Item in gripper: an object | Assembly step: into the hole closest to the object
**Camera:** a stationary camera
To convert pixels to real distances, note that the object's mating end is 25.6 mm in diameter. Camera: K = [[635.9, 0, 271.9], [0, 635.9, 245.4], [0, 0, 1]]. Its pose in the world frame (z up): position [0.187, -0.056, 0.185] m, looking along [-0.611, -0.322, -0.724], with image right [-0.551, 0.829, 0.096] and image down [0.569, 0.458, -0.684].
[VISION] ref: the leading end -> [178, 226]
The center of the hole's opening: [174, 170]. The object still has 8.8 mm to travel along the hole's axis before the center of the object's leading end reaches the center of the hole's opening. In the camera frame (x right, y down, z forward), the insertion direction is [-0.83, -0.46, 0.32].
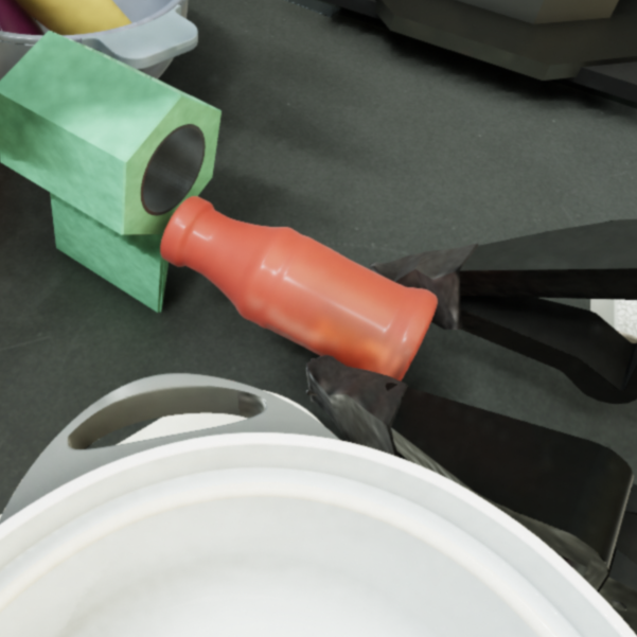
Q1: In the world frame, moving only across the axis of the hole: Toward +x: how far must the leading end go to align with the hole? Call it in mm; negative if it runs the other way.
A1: -9.1

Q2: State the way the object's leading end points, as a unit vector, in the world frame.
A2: [0.12, -0.99, 0.09]

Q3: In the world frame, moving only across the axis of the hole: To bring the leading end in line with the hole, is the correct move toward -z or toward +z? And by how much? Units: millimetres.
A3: +z, 10.8 mm

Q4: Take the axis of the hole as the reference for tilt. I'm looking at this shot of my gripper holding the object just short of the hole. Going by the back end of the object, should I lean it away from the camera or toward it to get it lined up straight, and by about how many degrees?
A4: Toward the camera, 8.1°

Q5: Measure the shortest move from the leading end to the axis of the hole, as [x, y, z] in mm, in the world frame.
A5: [-9.1, 0.0, 10.8]

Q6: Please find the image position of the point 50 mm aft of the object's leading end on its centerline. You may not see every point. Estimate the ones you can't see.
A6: [328, 304]

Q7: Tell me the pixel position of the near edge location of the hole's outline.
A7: [153, 157]

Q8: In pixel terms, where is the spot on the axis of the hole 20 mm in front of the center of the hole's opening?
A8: [228, 200]

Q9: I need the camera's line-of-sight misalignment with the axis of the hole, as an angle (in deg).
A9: 60.4 degrees

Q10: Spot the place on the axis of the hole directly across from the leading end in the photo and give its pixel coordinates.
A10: [197, 183]

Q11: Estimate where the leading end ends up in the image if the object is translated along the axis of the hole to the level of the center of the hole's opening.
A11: [155, 213]

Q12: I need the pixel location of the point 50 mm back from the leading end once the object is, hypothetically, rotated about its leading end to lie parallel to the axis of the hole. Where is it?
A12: [322, 309]
